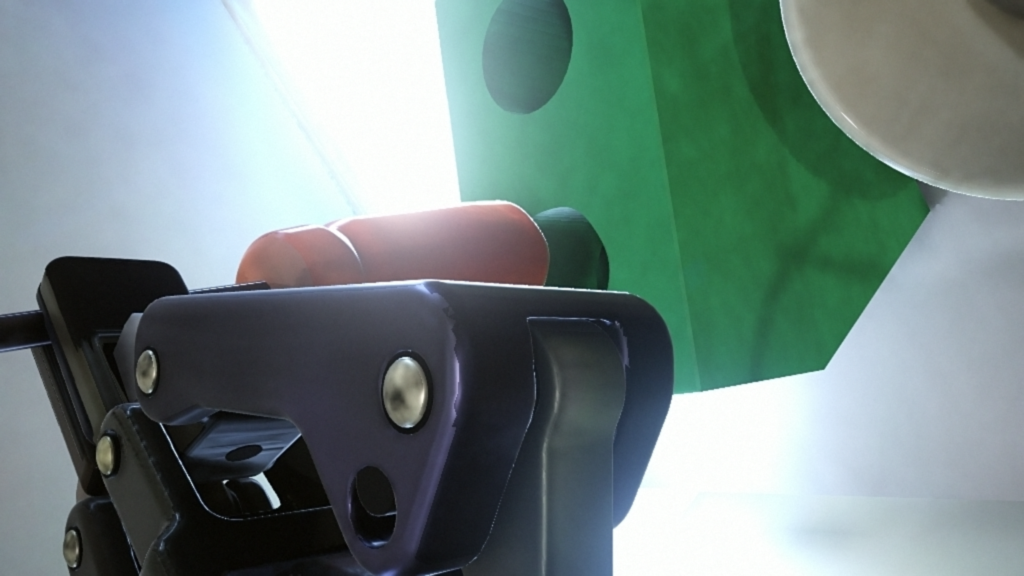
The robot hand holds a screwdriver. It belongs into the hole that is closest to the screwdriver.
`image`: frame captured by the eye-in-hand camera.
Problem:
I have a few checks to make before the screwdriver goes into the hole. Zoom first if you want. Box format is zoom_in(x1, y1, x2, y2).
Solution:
zoom_in(200, 0, 670, 470)
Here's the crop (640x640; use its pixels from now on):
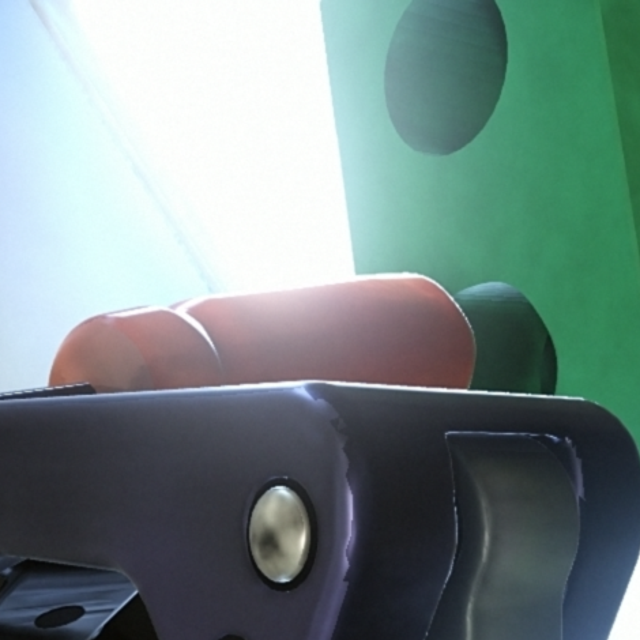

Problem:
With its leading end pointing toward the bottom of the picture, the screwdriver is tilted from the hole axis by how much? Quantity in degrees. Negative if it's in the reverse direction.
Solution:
-5

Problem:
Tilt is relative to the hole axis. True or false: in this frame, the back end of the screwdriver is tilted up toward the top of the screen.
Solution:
False

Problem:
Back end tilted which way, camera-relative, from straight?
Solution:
Toward the camera.

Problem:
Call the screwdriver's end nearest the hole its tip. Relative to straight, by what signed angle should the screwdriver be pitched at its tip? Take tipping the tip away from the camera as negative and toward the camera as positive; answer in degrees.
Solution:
+12°

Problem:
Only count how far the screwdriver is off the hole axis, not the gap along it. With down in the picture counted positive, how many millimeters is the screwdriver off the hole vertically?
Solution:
-5 mm

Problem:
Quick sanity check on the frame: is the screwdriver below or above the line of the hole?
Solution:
Above

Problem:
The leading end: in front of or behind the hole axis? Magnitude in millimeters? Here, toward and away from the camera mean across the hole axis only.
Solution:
10 mm behind
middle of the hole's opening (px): (486, 374)
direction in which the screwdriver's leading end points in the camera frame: [0.55, -0.11, 0.82]
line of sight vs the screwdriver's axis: 35°
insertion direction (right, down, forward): [0.72, -0.02, 0.69]
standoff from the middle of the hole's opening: 11 mm
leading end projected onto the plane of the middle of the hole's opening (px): (453, 352)
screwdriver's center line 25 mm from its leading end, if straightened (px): (320, 352)
